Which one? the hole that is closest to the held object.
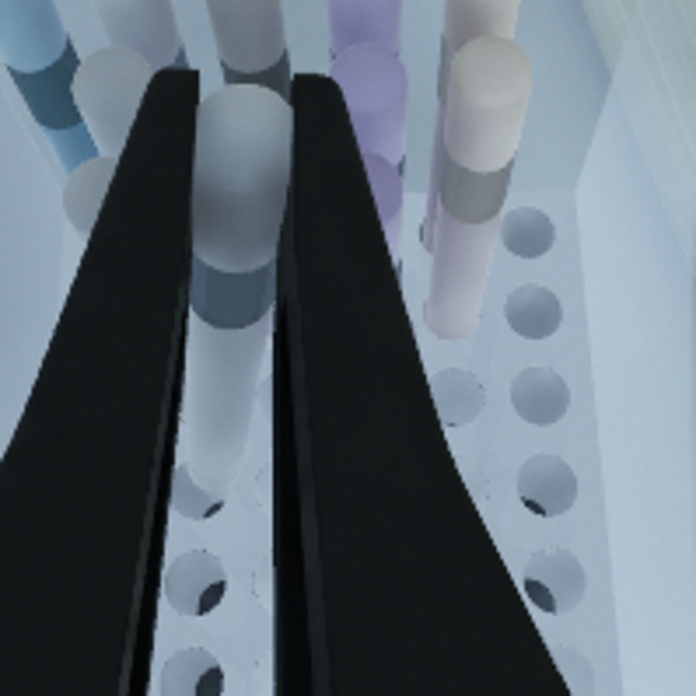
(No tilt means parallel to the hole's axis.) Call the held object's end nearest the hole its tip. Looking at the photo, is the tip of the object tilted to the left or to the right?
To the left.

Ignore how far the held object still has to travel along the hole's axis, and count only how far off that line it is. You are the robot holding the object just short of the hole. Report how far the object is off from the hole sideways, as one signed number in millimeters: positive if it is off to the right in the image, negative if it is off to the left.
+2.7 mm

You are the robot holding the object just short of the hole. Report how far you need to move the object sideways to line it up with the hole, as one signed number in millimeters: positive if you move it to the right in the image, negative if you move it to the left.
-2.7 mm

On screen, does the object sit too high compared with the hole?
Yes

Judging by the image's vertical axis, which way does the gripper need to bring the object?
Down
